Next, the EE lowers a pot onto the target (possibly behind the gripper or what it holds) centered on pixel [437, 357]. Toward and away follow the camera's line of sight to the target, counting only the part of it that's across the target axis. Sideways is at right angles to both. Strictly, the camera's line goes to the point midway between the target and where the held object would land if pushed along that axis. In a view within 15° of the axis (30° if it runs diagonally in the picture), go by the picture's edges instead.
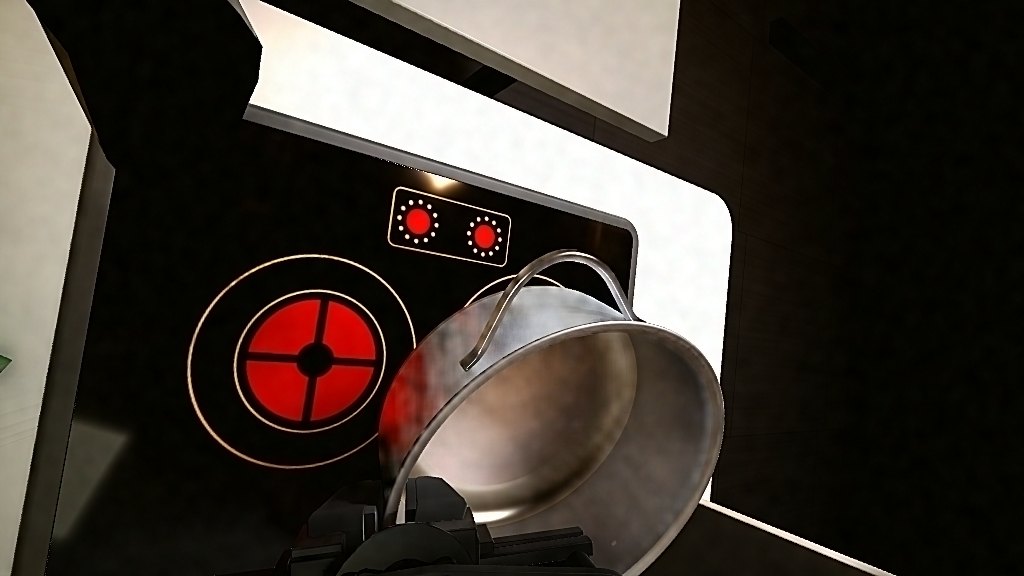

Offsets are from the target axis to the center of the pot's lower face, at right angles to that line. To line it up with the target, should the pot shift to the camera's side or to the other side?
the camera's side
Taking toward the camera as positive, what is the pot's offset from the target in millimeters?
-14 mm
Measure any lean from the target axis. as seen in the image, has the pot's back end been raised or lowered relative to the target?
it's been lowered.
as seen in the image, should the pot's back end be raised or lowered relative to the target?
it should be raised.
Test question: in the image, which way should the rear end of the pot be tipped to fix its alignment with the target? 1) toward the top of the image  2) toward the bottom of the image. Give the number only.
1
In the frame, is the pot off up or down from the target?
down
